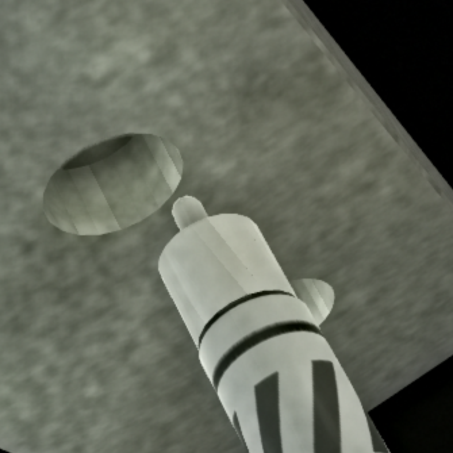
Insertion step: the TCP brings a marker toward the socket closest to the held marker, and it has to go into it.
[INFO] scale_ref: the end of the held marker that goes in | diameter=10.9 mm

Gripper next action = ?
Shift the marker 5.6 mm left and 4.9 mm to the far side. Then push it straight in.
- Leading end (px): [182, 200]
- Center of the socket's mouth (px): [114, 185]
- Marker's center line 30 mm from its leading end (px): [302, 423]
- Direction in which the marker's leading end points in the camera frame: [-0.47, -0.76, 0.44]
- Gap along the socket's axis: 9.2 mm
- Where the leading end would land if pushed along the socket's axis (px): [148, 137]
